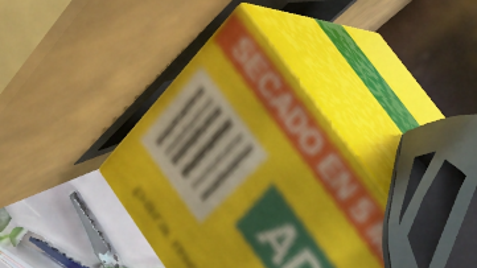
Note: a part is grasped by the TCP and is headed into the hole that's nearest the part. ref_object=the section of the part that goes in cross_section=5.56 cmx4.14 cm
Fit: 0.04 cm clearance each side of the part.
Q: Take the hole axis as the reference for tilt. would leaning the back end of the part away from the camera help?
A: yes
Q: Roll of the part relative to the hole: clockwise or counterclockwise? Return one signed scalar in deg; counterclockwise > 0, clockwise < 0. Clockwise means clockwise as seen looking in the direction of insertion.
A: -2
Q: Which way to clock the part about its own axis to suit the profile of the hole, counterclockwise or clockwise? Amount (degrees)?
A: 2° counterclockwise
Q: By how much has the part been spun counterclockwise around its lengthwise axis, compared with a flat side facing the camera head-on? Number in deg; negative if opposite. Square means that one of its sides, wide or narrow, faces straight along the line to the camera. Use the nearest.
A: +27
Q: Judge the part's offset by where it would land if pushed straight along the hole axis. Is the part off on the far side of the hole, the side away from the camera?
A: No
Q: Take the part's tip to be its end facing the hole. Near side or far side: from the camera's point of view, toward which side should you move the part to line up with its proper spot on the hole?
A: Far side
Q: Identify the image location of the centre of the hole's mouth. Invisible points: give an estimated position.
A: [241, 65]
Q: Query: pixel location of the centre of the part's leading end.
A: [254, 88]
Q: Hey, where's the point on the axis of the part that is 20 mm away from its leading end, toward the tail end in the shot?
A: [313, 165]
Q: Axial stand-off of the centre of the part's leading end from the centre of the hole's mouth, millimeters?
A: 7 mm
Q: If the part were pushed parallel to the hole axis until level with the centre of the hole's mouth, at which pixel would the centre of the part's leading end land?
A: [234, 61]
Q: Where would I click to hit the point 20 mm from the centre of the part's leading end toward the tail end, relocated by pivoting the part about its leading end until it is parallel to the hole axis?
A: [313, 167]
